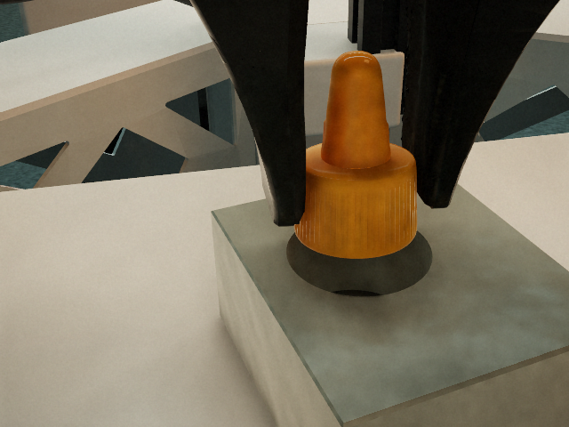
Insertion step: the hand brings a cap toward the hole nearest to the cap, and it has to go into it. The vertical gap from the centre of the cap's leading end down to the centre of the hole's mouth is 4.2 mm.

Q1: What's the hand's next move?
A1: Tilt the cap's back end 6 deg closer to the camera, pivoting on its lower end. Move the cap 3.4 mm closer to the camera. Then guide it straight in.
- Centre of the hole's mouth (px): (358, 250)
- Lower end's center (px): (354, 229)
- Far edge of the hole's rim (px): (360, 212)
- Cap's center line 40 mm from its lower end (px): (356, 77)
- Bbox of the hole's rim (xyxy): [286, 212, 432, 296]
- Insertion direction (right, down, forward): [0.02, 0.85, 0.53]
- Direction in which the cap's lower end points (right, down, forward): [0.04, 0.90, 0.43]
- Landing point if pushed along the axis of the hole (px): (354, 242)
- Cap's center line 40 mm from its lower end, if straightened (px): (360, 83)
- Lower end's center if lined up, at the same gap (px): (359, 237)
